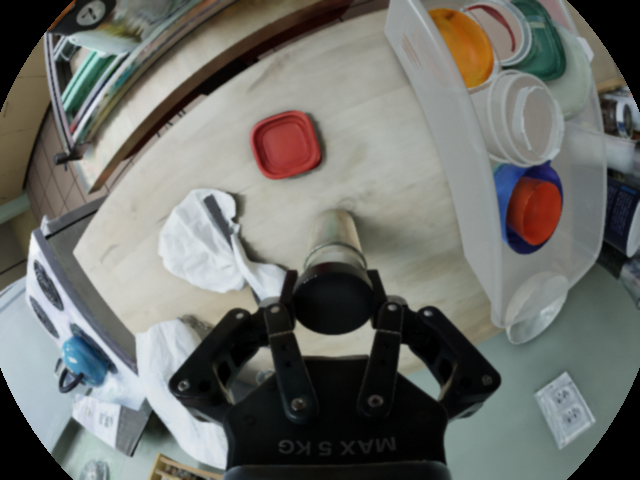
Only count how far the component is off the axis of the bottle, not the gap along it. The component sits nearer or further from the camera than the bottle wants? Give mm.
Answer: Nearer, 6.0 mm.
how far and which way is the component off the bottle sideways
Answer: 1.5 mm left
